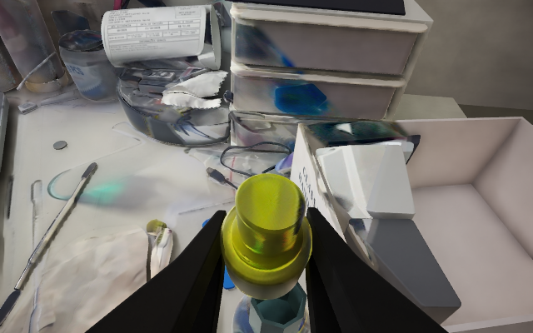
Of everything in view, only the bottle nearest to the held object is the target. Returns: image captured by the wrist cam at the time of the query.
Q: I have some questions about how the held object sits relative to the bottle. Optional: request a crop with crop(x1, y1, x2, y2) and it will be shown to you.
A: crop(200, 63, 470, 333)
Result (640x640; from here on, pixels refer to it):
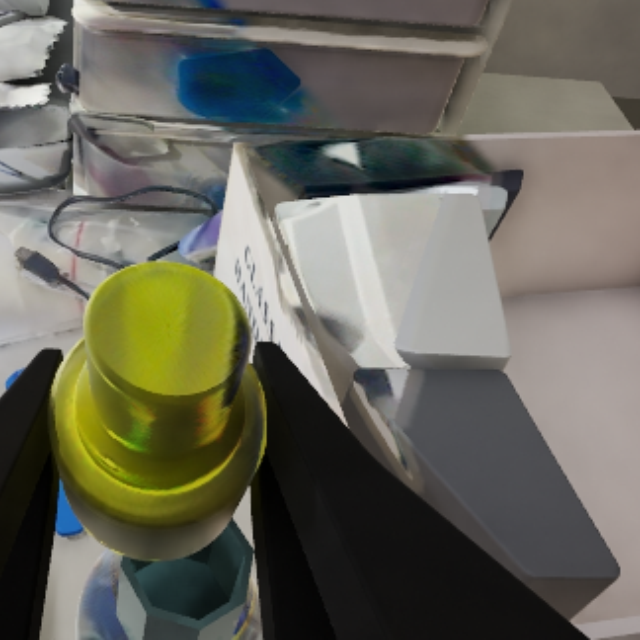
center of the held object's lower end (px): (152, 462)
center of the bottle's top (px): (188, 558)
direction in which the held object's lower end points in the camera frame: [-0.04, 0.52, 0.86]
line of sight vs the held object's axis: 15°
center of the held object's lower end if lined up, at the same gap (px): (205, 484)
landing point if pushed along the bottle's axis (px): (142, 537)

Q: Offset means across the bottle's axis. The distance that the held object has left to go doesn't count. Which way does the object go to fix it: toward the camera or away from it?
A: Toward the camera, 2.0 mm.

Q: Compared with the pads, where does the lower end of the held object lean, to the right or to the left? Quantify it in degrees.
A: left, 1°

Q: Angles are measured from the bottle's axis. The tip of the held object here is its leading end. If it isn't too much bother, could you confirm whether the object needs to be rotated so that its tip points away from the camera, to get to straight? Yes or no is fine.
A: No

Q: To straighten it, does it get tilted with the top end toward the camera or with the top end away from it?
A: Top away
